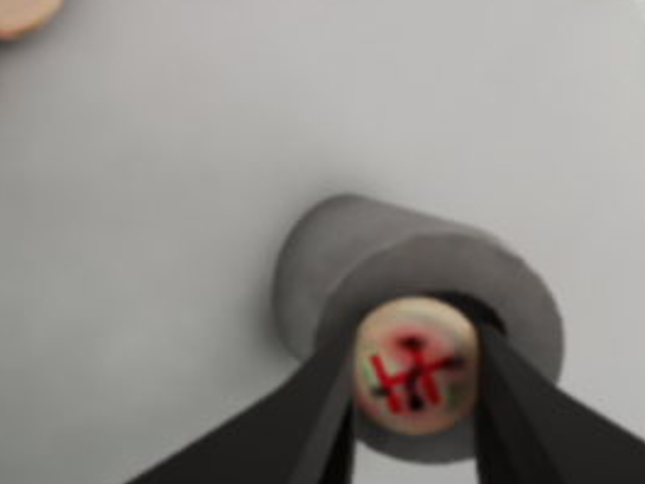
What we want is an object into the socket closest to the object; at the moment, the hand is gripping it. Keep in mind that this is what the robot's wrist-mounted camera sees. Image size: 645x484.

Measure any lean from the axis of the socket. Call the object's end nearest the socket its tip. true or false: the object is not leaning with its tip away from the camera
false
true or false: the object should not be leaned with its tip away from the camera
true
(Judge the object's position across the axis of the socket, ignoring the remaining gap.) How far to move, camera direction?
2.7 mm away from the camera.
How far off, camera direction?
2.7 mm too close to the camera.
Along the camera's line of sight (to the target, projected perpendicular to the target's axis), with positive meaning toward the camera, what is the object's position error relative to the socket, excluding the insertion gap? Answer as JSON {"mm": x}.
{"mm": 2.7}
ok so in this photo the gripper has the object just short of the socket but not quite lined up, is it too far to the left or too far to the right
too far to the left
